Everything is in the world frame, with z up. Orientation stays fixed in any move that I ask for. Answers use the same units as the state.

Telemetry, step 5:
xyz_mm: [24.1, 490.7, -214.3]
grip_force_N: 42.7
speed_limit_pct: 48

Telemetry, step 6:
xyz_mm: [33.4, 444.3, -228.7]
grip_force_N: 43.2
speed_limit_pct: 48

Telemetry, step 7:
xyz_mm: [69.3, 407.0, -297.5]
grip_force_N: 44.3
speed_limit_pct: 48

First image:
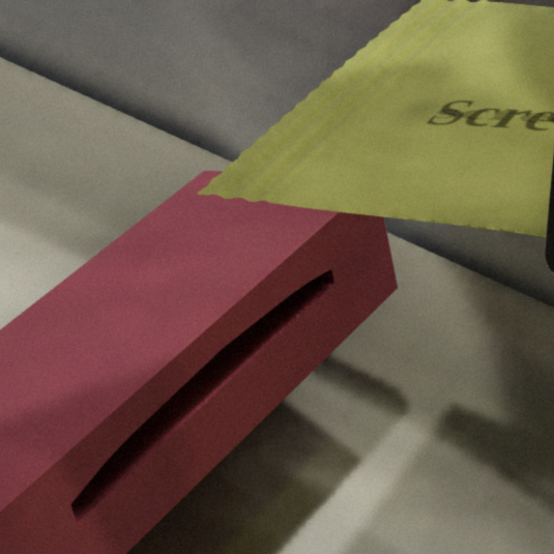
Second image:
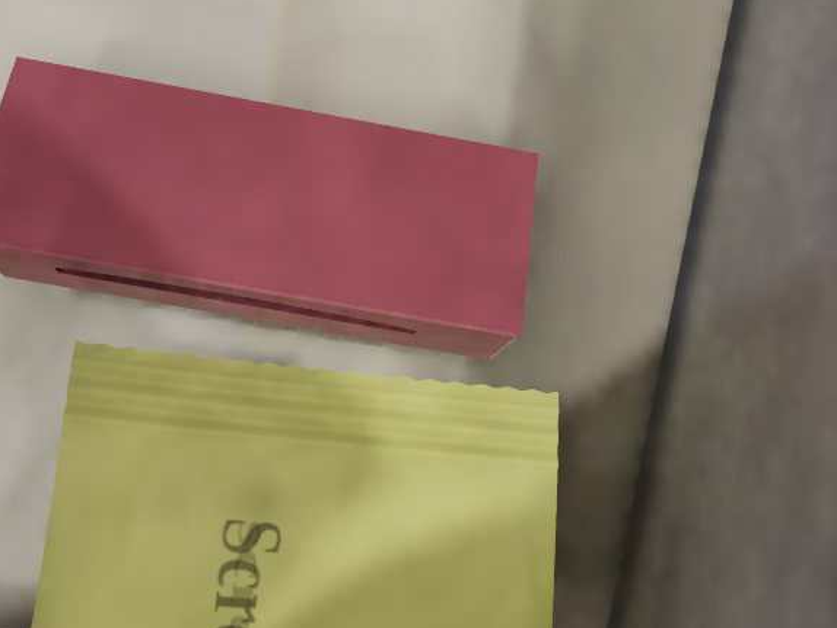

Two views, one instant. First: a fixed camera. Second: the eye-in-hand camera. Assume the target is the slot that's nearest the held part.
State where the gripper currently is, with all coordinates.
[69.3, 407.0, -297.5]

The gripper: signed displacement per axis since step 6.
[35.9, -37.3, -68.8]
